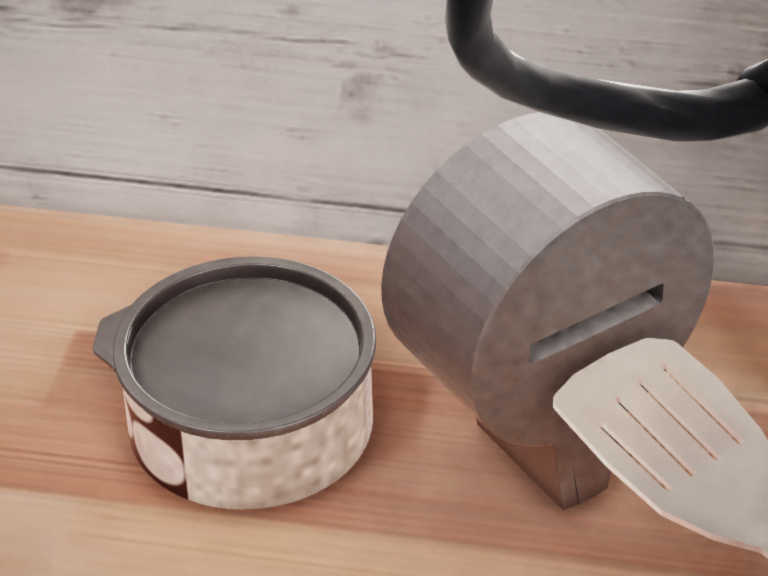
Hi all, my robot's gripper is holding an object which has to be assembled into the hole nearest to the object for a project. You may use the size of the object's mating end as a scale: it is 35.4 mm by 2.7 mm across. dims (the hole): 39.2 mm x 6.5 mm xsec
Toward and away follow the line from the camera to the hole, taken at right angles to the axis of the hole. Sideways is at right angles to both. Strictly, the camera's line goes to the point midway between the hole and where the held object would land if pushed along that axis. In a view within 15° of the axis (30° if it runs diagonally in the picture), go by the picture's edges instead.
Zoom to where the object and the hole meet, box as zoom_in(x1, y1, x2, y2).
zoom_in(308, 116, 768, 576)
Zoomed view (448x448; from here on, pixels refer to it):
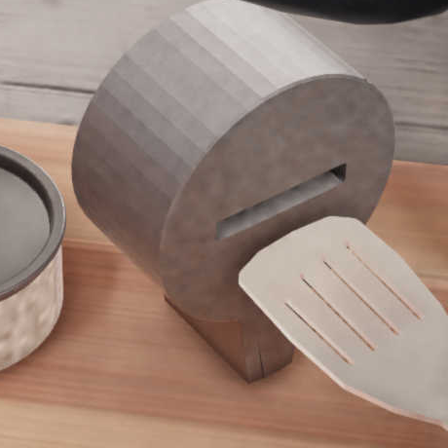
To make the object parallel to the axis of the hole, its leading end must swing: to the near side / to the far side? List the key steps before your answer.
If it were straight, the object would be seen about 55° from end-on
It's seen about 58° from end-on
Its rear end leans 58 - 55 = 3° to the far side, so its leading end points to the near side
Answer: far side
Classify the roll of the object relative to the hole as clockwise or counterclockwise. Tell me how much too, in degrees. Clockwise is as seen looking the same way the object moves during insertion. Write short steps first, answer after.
Across its leading end, its midline runs from [245, 260] to [323, 215]
Matched to the hole, that would run from [245, 257] to [323, 219]
So it's rolled about 6° counterclockwise
Answer: counterclockwise, 6°
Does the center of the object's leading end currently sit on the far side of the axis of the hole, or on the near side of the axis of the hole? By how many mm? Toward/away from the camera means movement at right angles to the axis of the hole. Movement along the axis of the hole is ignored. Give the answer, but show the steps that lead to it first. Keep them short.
Leading end at [284, 238], hole at [281, 202]
Gap along the axis ≈ 4.9 mm
Pushed straight in, it lands at [272, 227]
Its miss has a component of 10.1 px to the far side
Scale that way ≈ 2.4 px/mm
Offset = 10.1 / 2.4 = 4.2 mm
Answer: far side, 4.2 mm
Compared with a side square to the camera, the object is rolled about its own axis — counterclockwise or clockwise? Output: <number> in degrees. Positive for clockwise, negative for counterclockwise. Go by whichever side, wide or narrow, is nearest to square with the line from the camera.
28
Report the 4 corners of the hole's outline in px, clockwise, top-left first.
[216, 222], [346, 162], [344, 182], [215, 243]
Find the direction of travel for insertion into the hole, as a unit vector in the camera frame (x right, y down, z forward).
[-0.55, -0.54, 0.64]
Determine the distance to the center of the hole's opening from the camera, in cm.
55.4 cm
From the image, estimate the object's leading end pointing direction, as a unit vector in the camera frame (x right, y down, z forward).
[-0.55, -0.58, 0.60]
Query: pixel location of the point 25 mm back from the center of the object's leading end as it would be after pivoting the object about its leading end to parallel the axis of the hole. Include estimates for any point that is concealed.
[349, 297]
